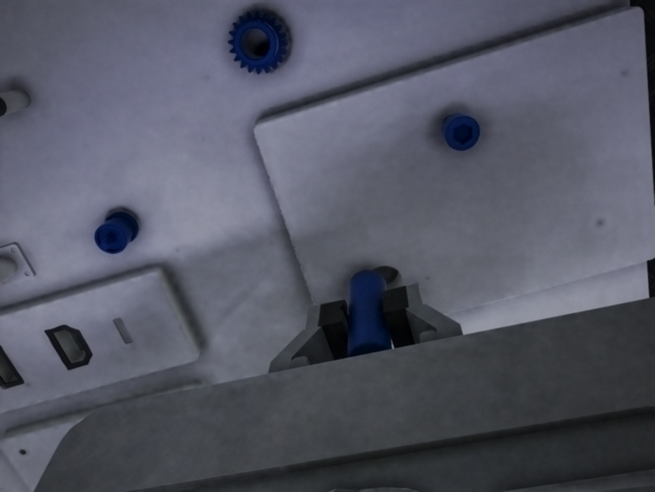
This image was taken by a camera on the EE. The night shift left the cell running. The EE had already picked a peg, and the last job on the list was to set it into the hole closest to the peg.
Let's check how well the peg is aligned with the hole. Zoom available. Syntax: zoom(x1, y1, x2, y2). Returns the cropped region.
zoom(300, 220, 450, 370)
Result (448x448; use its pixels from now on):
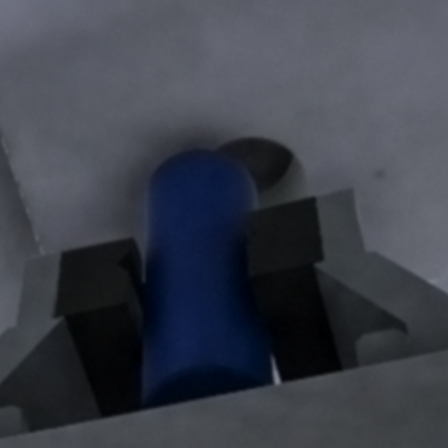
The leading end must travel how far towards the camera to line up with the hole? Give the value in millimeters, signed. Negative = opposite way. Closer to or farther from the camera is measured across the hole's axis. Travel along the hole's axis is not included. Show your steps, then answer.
Leading end at (200, 194), hole at (249, 189)
Gap along the axis ≈ 4.8 mm
Pushed straight in, it lands at (198, 179)
Its miss has a component of 20.2 px towards the camera
Scale that way ≈ 5.99 px/mm
Offset = 20.2 / 5.99 = 3.4 mm
Final answer: -3.4
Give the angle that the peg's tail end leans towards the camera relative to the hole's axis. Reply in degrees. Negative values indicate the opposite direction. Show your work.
Leading end at (200, 194)
30 mm back along its center line: (205, 321)
If it were straight, that would be at (220, 302)
The difference has a component of 16.7 px away from the camera
At about 6.69 px/mm, that's 16.7 / 6.69 = 2.5 mm
Its tail end leans asin(2.5 / 30) = 5° that way, so its leading end points towards the camera
Final answer: -5
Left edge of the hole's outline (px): (194, 201)
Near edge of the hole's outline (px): (239, 139)
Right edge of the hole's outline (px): (305, 177)
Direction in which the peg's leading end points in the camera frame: [0.05, -0.48, 0.87]
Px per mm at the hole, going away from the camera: 6.0
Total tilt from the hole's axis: 7°
